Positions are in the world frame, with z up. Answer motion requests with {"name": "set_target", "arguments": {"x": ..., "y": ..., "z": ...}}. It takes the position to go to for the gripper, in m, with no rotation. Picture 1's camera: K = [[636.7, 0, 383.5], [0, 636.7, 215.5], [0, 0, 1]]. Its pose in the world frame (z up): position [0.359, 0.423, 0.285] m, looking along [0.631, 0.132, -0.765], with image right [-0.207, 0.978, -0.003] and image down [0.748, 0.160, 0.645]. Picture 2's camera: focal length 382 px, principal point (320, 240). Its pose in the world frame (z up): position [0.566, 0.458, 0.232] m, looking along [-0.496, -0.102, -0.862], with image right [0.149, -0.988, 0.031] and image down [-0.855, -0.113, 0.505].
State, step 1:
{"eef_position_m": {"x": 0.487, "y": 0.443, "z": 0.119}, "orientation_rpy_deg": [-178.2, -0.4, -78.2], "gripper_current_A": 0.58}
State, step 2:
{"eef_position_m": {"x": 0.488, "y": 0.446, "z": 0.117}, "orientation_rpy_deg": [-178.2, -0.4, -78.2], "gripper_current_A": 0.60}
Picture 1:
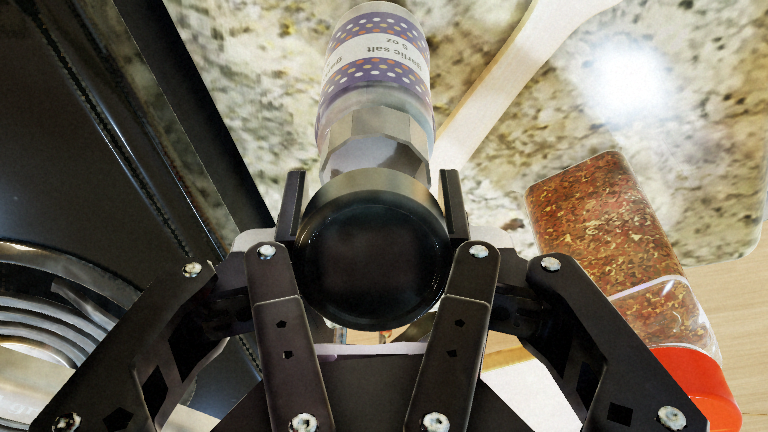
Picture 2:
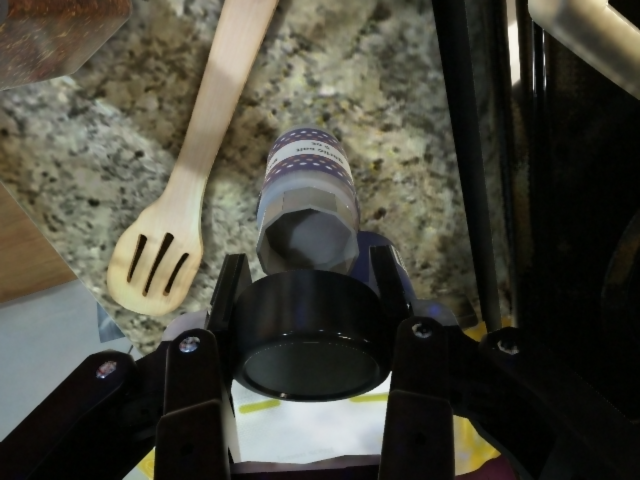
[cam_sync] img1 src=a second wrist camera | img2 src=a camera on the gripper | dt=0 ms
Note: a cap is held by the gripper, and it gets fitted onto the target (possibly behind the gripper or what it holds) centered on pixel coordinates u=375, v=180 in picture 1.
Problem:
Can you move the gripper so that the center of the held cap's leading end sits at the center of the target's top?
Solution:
{"name": "set_target", "arguments": {"x": 0.490, "y": 0.446, "z": 0.086}}
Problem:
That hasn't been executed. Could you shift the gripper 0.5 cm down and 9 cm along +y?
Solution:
{"name": "set_target", "arguments": {"x": 0.488, "y": 0.536, "z": 0.112}}
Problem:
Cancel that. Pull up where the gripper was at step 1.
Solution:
{"x": 0.487, "y": 0.443, "z": 0.119}
